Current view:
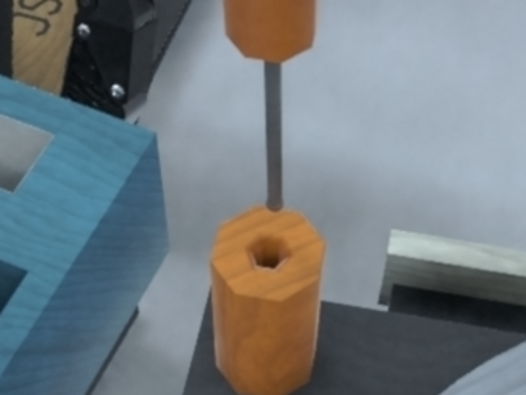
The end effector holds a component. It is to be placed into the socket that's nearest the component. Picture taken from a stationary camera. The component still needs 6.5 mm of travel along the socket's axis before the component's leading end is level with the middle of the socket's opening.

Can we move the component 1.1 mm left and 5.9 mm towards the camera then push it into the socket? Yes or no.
Yes. It's already straight, so go ahead.
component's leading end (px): (275, 208)
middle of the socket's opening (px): (268, 251)
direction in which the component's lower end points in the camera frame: [0.00, 0.48, 0.88]
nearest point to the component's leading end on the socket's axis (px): (268, 232)
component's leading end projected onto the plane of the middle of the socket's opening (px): (274, 227)
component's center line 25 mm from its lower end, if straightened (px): (277, 125)
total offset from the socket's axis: 6.0 mm
